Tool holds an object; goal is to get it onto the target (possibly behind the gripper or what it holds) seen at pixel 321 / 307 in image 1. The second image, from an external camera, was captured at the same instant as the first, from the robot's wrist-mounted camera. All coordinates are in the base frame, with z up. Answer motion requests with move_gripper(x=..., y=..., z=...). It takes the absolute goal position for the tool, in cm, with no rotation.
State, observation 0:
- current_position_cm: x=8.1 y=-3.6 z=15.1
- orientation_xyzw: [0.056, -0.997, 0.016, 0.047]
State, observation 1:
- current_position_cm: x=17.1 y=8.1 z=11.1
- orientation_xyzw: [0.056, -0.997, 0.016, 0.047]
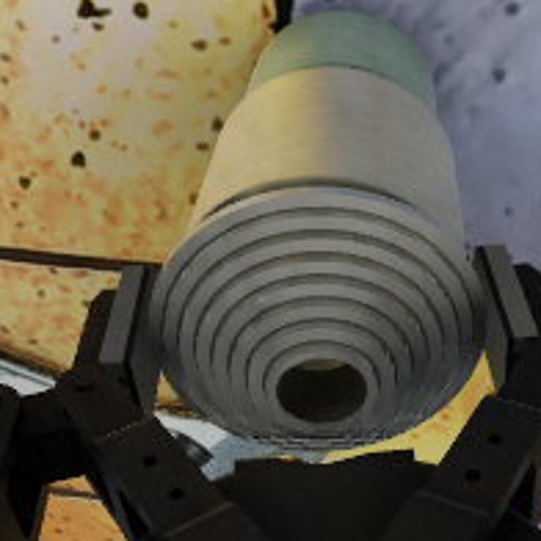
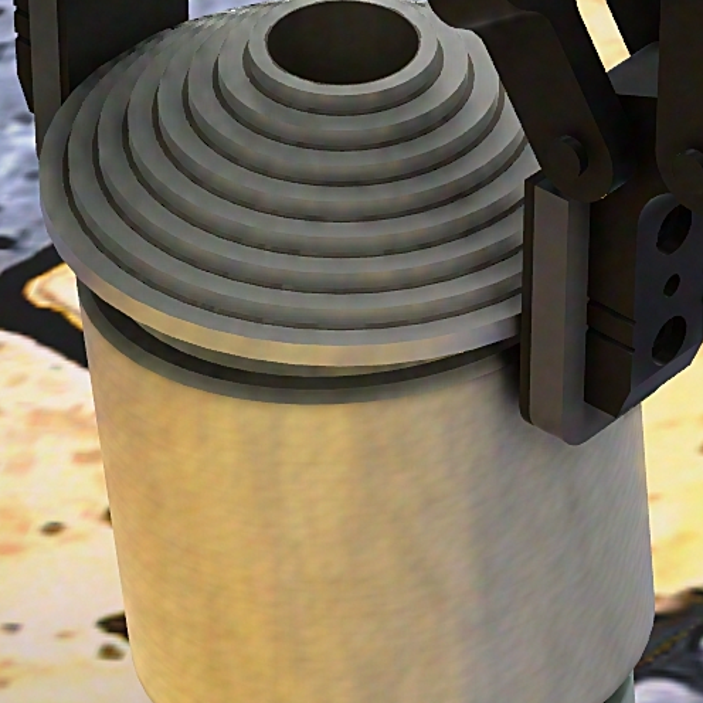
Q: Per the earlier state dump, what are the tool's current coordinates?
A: x=17.1 y=8.1 z=11.1

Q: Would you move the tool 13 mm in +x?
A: move_gripper(x=18.4, y=8.1, z=11.1)

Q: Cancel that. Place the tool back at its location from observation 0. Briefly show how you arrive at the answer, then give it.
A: Now at x=17.1 y=8.1 z=11.1
Move by x=-9.0 y=-11.7 z=4.0
x: 17.1 - 9.0 = 8.1
y: 8.1 - 11.7 = -3.6
z: 11.1 + 4.0 = 15.1
=> move_gripper(x=8.1, y=-3.6, z=15.1)

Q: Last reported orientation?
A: [0.056, -0.997, 0.016, 0.047]
